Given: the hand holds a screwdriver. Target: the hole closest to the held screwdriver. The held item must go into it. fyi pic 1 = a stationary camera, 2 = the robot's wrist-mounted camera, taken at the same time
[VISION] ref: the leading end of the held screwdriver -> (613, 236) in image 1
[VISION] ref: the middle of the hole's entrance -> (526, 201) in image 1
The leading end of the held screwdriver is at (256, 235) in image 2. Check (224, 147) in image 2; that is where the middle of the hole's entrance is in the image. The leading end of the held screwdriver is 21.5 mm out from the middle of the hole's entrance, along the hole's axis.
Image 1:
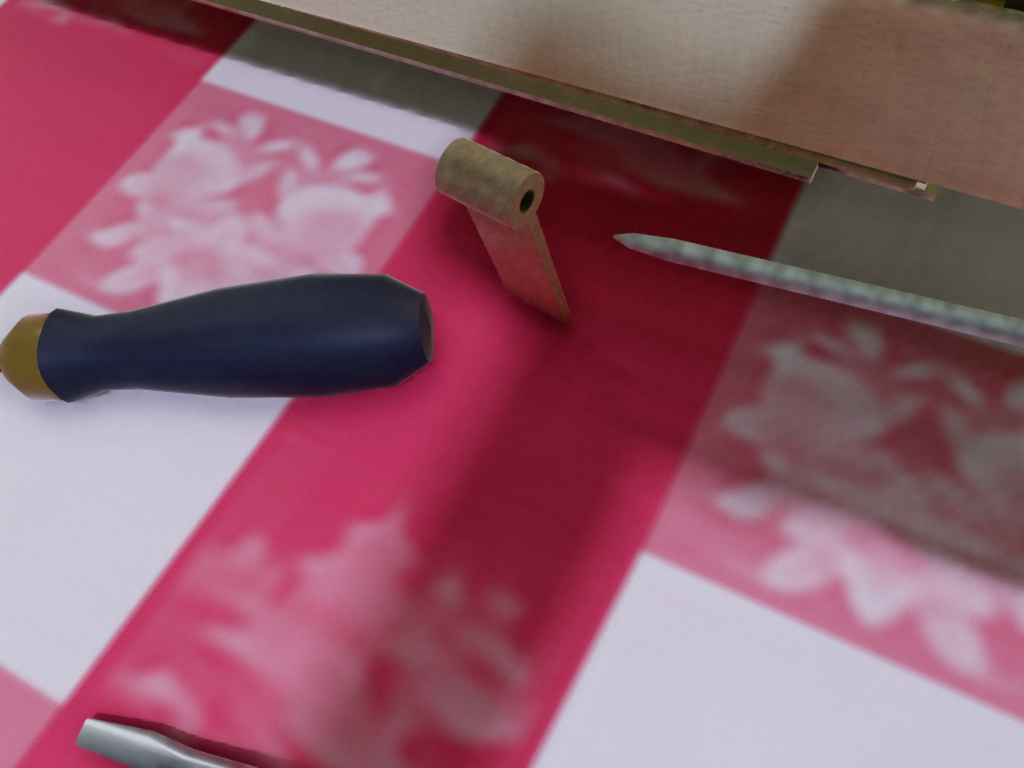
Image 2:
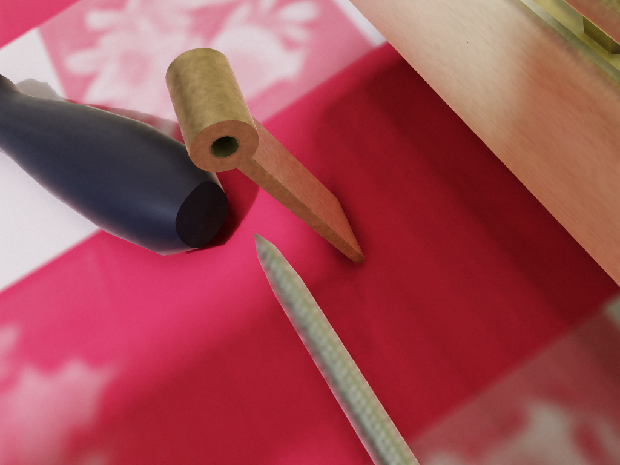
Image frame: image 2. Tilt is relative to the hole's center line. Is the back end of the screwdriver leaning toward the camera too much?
Yes

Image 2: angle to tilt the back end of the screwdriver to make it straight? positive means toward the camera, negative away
-8°

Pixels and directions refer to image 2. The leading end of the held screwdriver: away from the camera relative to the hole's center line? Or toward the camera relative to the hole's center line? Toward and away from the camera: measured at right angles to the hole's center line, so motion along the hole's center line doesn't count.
toward

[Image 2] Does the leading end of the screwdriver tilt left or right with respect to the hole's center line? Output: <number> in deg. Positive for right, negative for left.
-9

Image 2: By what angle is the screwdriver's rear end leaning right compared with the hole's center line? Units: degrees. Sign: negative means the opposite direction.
9
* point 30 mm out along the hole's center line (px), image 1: (649, 260)
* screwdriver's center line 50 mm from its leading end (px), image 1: (869, 296)
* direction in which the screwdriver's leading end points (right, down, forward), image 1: [-0.88, -0.28, 0.39]
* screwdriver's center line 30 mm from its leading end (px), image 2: (344, 377)
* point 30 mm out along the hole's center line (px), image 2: (273, 283)
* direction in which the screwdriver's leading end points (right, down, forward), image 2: [-0.43, -0.63, 0.65]
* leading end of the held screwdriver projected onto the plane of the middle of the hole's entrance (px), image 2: (222, 140)
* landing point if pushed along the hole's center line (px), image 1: (527, 194)

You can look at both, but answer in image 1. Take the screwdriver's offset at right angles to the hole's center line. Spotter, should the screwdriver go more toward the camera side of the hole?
No

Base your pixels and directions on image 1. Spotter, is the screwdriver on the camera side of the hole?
Yes
